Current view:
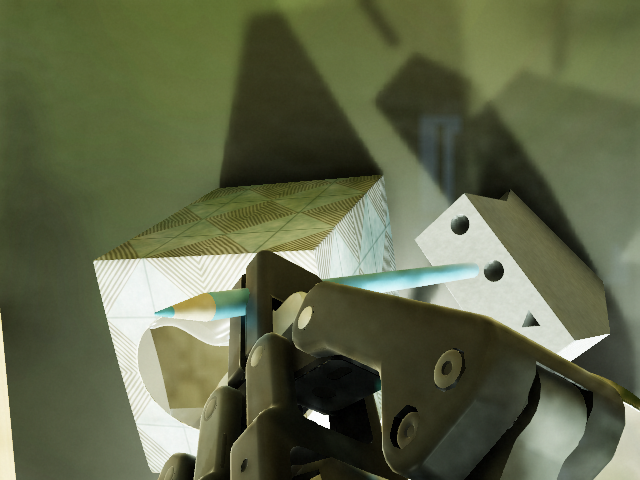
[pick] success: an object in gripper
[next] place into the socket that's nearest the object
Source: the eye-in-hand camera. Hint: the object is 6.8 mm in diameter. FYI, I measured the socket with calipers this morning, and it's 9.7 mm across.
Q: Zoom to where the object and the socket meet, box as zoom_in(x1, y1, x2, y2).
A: zoom_in(410, 210, 520, 320)
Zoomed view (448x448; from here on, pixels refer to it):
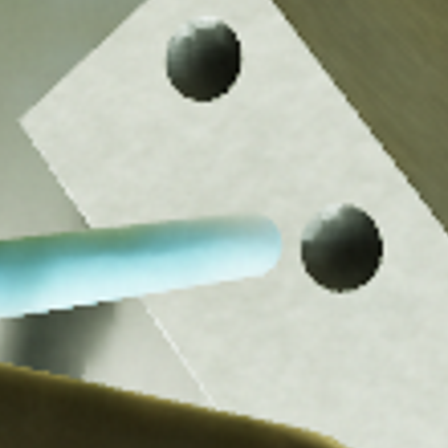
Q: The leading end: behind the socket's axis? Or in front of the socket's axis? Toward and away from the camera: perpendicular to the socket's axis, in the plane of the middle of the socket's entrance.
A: Behind
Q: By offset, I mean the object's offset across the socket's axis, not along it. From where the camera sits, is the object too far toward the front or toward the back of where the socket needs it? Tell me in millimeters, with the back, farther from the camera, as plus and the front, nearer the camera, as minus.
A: +2.2 mm
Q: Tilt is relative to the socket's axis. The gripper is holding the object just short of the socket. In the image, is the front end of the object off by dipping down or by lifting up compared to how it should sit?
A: up
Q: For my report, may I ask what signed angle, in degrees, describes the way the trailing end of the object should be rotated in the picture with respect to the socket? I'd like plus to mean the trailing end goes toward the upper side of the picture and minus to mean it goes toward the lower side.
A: +3.6°
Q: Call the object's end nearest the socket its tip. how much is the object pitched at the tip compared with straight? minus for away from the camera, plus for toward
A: -3.8°
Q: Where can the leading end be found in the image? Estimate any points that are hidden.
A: [255, 242]
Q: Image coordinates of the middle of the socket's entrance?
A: [341, 248]
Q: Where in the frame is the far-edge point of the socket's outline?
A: [299, 247]
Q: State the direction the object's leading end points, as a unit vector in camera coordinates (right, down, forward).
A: [0.58, -0.02, 0.81]
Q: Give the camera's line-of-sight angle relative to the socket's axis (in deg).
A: 25.2°
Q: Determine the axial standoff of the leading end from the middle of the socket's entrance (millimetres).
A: 15.8 mm
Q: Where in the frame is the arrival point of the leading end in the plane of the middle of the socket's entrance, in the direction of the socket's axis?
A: [322, 243]
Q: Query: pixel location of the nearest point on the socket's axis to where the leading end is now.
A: [274, 247]
